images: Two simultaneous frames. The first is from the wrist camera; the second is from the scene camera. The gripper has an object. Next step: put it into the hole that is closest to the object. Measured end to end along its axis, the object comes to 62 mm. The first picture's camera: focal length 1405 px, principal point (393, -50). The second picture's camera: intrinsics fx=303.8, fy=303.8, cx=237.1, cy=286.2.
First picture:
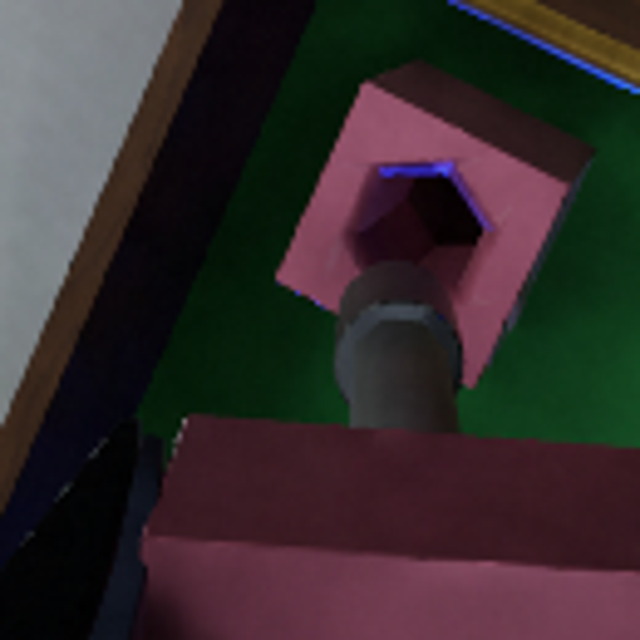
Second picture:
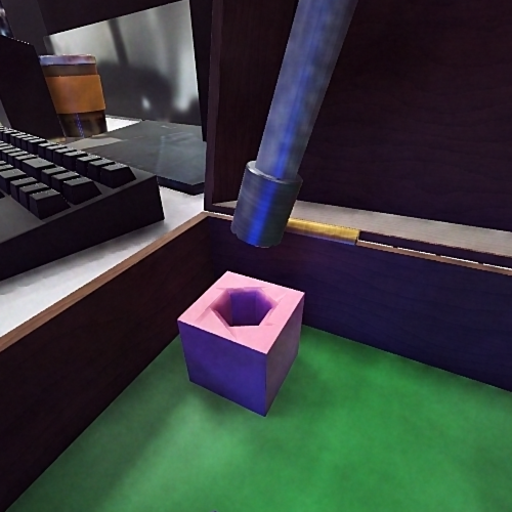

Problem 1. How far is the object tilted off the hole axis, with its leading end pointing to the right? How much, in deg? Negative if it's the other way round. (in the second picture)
-16
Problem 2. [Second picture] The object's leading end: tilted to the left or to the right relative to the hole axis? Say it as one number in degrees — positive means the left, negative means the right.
+16
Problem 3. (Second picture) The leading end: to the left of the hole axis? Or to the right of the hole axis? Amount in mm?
3 mm right
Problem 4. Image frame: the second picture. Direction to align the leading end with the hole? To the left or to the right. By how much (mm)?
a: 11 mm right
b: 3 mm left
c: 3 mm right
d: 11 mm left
b
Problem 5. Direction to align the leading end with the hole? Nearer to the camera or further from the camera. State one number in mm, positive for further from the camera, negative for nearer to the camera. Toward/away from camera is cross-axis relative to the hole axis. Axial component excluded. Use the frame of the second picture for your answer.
+3
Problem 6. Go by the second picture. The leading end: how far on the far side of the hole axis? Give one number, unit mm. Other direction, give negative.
-3
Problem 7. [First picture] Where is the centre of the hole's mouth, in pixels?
(418, 234)
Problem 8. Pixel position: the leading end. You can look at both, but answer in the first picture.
(396, 317)
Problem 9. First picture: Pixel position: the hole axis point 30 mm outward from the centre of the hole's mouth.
(339, 306)
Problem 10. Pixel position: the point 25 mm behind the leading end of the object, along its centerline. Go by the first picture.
(402, 410)
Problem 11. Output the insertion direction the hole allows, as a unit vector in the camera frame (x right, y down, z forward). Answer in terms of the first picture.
[0.26, -0.02, 0.97]
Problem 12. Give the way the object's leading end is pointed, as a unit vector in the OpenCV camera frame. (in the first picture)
[-0.02, -0.03, 1.00]
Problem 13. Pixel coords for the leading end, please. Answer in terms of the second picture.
(255, 234)
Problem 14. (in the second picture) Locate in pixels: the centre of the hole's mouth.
(243, 305)
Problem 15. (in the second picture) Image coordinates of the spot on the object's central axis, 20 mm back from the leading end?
(285, 138)
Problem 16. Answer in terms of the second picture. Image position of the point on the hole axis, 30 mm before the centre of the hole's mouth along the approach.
(239, 197)
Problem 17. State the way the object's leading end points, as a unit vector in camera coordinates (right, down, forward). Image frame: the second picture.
[-0.23, 0.77, 0.59]
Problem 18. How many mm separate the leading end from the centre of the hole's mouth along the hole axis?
23 mm
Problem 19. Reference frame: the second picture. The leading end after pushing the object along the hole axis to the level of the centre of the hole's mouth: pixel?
(255, 312)
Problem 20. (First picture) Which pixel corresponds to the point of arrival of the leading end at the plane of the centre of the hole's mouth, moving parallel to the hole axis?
(448, 261)
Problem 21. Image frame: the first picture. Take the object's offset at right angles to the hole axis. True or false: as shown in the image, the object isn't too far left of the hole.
True
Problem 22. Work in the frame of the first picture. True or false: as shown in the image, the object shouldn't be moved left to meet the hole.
False
